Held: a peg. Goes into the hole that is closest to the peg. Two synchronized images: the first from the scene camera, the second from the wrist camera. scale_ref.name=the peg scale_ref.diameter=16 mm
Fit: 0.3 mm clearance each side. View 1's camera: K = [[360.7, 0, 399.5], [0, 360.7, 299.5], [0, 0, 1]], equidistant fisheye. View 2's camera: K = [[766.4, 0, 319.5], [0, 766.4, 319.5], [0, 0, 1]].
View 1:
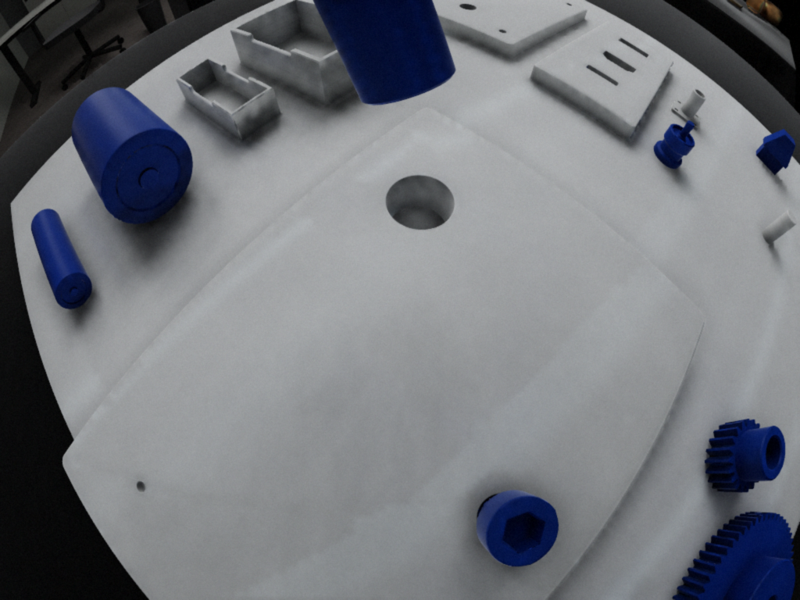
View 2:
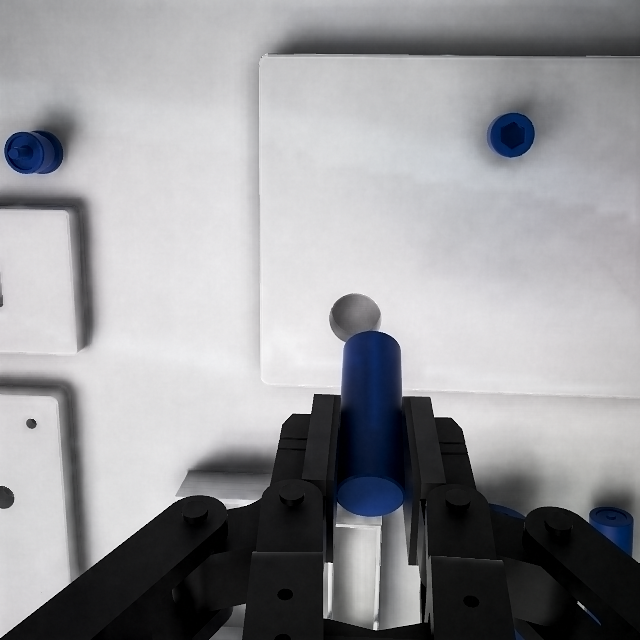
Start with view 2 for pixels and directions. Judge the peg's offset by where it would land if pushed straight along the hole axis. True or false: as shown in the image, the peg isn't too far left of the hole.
True

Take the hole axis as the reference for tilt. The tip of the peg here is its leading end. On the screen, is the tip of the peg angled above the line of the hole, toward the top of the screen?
Yes

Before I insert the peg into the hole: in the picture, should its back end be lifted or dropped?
Lifted
